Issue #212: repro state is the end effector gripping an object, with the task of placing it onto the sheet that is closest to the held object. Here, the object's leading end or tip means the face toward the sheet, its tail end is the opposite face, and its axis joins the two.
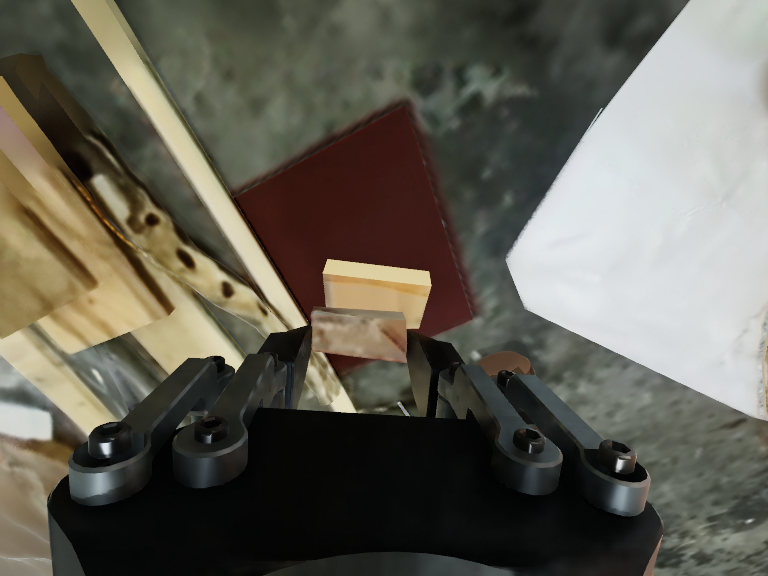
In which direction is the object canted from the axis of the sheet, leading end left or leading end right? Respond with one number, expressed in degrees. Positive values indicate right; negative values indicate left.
-3.0
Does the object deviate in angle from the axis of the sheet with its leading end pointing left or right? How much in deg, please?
3.0 degrees left
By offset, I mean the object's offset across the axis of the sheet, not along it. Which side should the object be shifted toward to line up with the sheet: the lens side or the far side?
the lens side
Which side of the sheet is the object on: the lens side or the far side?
the far side
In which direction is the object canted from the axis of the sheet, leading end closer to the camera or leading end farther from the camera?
Farther
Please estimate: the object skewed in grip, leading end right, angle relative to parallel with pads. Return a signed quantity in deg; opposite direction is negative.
-0.4
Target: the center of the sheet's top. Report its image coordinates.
(366, 264)
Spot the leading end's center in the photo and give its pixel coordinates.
(360, 329)
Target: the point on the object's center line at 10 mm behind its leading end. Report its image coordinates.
(360, 336)
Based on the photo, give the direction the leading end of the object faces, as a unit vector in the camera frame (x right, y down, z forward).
[-0.07, -0.20, 0.98]
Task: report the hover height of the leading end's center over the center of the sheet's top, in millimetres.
37.6
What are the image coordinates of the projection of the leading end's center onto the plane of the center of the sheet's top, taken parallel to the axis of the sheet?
(365, 289)
